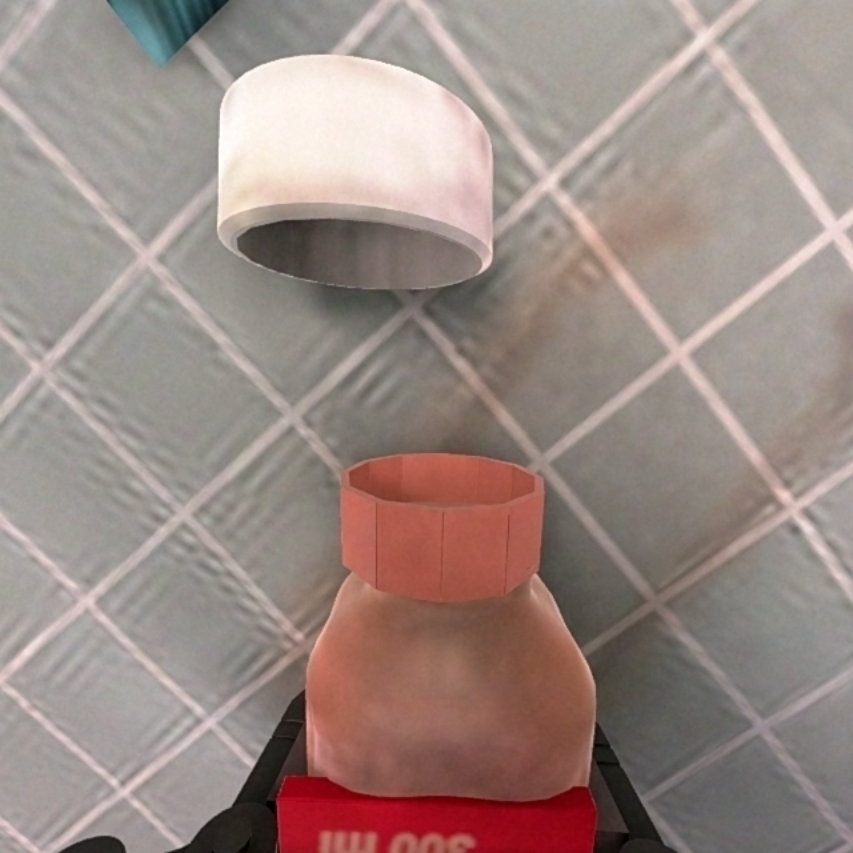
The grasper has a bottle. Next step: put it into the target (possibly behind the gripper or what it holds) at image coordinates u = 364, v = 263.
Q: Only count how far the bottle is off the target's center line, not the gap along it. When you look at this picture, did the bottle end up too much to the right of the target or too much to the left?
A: right
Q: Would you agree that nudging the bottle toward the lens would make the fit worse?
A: Yes
